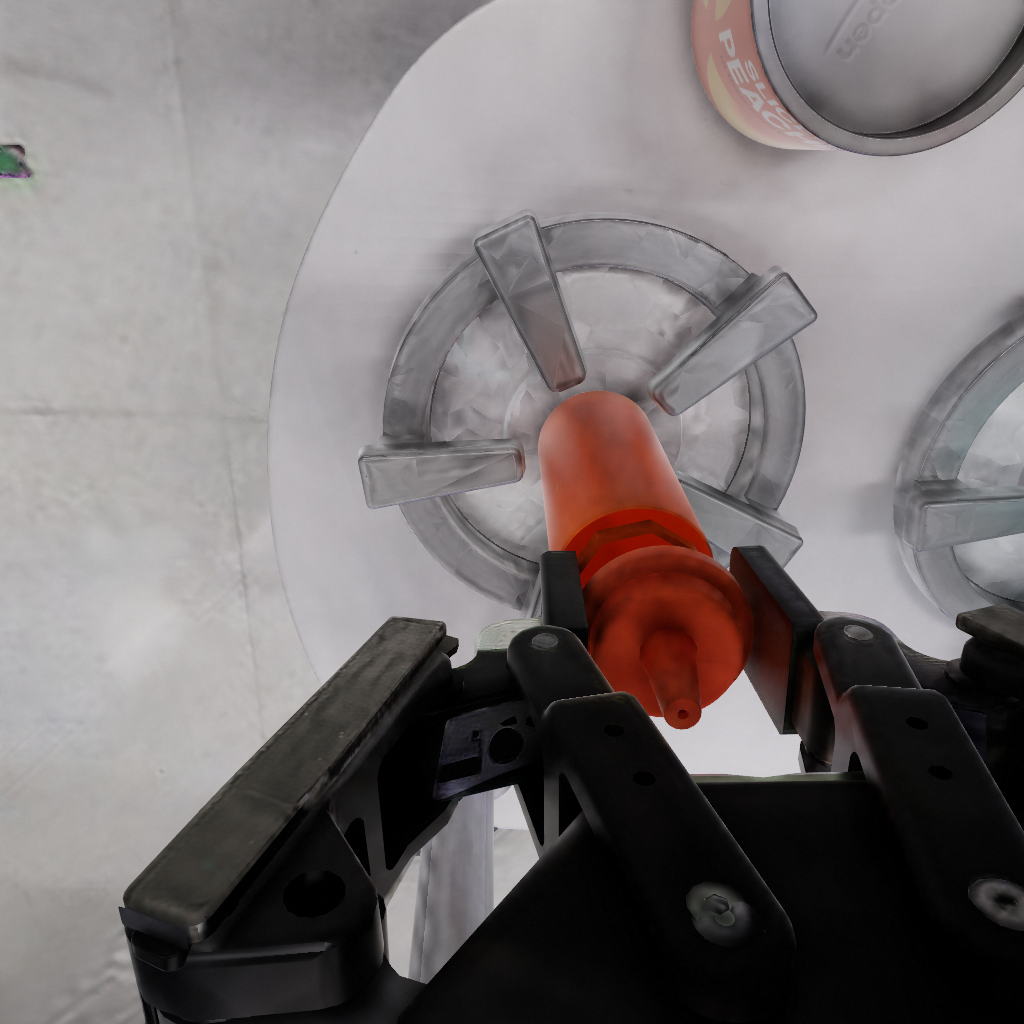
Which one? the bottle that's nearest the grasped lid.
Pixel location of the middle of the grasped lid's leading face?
(659, 625)
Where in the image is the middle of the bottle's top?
(637, 588)
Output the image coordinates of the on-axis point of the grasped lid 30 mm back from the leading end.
(688, 707)
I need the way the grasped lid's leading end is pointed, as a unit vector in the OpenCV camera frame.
[0.01, -0.32, 0.95]
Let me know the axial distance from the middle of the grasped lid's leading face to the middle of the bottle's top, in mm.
11.5 mm
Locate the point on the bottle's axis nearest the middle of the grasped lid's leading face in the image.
(646, 618)
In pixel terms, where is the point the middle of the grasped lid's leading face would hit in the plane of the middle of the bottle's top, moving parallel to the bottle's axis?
(648, 595)
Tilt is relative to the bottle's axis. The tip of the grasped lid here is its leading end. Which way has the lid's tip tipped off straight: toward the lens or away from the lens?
Away from the lens, by 7°.
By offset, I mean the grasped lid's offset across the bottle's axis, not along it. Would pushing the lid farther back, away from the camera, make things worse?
Yes
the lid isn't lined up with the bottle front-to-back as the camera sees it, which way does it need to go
forward, toward the camera
